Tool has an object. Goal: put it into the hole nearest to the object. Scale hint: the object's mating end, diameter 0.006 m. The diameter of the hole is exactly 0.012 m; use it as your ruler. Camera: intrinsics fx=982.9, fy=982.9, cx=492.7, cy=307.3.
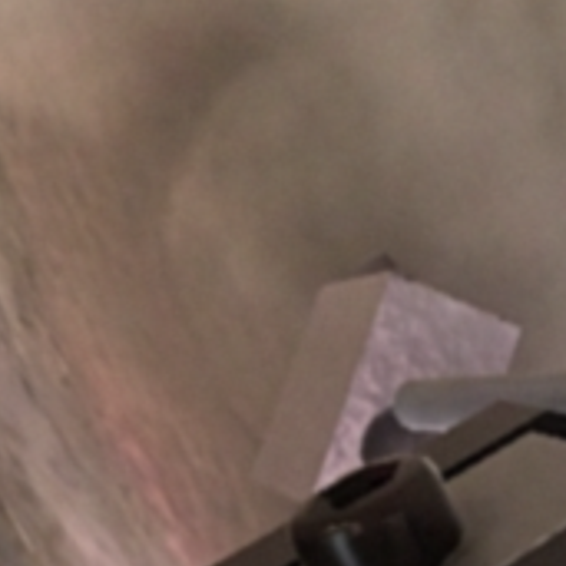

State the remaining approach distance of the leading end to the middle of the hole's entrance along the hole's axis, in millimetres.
15.1 mm
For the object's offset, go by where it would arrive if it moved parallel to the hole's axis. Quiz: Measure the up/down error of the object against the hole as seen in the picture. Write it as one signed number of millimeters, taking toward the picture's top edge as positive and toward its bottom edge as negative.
+5.8 mm
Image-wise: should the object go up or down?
Down
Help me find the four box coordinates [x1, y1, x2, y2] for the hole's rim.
[360, 404, 442, 494]
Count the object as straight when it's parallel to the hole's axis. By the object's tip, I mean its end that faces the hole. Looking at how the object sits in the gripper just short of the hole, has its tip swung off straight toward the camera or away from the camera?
Its tip has swung 6° toward the camera.
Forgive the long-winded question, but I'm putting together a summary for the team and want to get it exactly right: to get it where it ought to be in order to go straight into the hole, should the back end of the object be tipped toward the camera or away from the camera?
Toward
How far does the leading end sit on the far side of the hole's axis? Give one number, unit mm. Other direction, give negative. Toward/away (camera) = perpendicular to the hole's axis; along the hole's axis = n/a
-5.9
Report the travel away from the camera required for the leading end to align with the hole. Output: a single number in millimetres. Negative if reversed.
5.9
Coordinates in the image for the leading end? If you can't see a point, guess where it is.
(410, 403)
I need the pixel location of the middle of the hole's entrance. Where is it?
(402, 449)
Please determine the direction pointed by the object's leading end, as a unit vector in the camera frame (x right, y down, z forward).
[-0.54, 0.09, 0.84]
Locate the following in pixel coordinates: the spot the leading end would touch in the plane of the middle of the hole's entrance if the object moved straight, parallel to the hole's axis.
(369, 399)
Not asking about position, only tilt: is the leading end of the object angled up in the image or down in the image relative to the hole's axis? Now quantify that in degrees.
4° down
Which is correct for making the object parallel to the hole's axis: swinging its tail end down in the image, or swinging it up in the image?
down
